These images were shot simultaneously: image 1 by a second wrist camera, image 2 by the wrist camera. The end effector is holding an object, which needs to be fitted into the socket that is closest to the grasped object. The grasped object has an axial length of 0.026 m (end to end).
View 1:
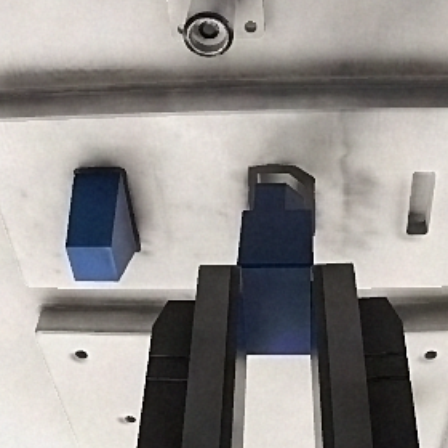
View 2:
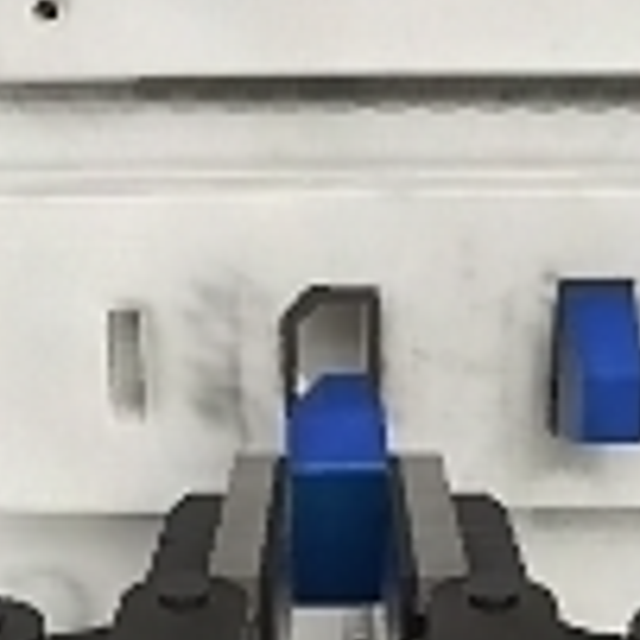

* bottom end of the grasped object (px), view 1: (280, 221)
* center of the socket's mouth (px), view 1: (282, 208)
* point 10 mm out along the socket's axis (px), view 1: (281, 241)
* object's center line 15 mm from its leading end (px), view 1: (278, 272)
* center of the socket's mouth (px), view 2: (331, 364)
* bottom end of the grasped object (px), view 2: (333, 430)
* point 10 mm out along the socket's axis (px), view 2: (332, 393)
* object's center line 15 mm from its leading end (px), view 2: (336, 491)
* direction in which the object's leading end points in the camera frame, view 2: [-0.01, -0.44, 0.90]
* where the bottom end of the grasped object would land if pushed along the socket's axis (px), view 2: (332, 399)
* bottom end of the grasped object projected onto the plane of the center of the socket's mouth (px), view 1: (280, 187)

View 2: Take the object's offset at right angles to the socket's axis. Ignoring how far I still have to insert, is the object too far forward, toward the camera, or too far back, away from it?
It's too far back.

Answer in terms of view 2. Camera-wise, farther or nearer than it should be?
Farther

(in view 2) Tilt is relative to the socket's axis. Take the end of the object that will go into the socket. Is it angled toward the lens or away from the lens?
Toward the lens

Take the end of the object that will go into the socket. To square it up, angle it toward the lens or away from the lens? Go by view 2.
Away from the lens
